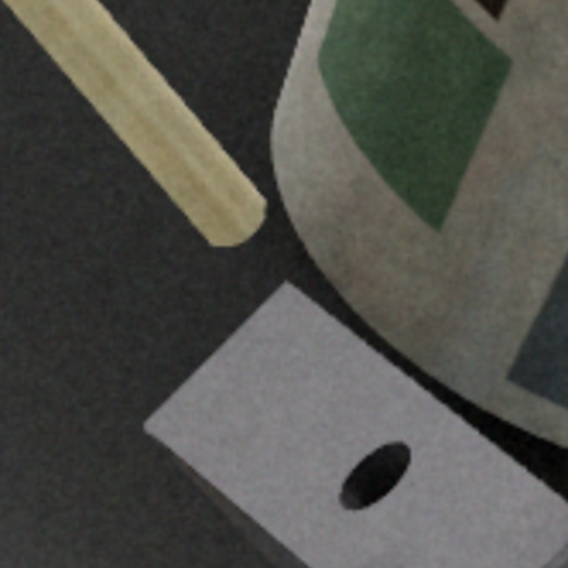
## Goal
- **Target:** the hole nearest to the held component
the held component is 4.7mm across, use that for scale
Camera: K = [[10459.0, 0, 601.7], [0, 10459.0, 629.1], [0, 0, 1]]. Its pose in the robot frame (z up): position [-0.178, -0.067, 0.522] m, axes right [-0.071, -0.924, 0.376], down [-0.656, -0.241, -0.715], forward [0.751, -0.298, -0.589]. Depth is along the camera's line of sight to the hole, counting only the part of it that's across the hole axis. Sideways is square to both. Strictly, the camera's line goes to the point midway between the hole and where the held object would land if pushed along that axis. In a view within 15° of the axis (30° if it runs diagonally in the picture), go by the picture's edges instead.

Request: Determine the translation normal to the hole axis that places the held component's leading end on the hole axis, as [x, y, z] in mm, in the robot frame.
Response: [-1.9, 2.6, -3.9]
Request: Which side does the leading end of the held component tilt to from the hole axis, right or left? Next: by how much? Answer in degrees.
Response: 2.6 degrees left
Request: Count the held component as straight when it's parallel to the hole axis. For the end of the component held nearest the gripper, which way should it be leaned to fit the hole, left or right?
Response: left
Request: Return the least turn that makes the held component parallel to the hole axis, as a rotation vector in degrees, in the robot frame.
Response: [-3, 1, -1]
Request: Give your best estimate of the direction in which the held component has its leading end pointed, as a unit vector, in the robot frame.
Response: [-0.06, -0.82, -0.57]
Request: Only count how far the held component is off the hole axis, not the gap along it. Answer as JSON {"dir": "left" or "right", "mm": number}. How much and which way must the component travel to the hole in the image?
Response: {"dir": "left", "mm": 5.1}
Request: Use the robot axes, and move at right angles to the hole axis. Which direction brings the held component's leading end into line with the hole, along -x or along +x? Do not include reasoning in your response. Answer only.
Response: -x
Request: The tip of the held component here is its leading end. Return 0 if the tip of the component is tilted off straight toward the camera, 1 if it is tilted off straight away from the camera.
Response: 1
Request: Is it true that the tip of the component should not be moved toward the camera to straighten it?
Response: No
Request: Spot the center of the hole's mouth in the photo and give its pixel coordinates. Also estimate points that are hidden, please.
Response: [375, 476]
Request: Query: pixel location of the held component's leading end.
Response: [241, 226]
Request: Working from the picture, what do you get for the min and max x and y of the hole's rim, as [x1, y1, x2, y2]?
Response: [339, 441, 411, 511]
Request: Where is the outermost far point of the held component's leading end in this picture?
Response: [229, 213]
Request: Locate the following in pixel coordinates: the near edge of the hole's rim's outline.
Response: [389, 492]
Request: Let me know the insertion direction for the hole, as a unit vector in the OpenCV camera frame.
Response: [0.60, 0.63, 0.49]
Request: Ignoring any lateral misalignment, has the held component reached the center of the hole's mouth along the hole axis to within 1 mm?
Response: No
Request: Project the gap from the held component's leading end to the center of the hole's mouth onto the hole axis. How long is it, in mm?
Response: 21.1 mm
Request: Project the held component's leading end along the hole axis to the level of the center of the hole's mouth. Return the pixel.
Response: [429, 426]
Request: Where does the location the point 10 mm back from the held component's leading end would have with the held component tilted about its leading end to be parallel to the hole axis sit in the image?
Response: [150, 129]
